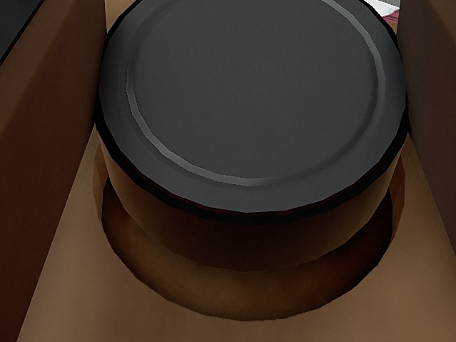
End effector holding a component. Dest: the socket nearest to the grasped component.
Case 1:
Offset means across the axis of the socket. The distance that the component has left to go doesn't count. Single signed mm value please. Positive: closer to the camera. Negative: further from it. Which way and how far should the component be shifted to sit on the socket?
1.6

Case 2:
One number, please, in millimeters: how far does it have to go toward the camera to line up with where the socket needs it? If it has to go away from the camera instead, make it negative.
+1.6 mm

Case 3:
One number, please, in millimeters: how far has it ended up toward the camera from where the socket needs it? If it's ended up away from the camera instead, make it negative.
-1.6 mm
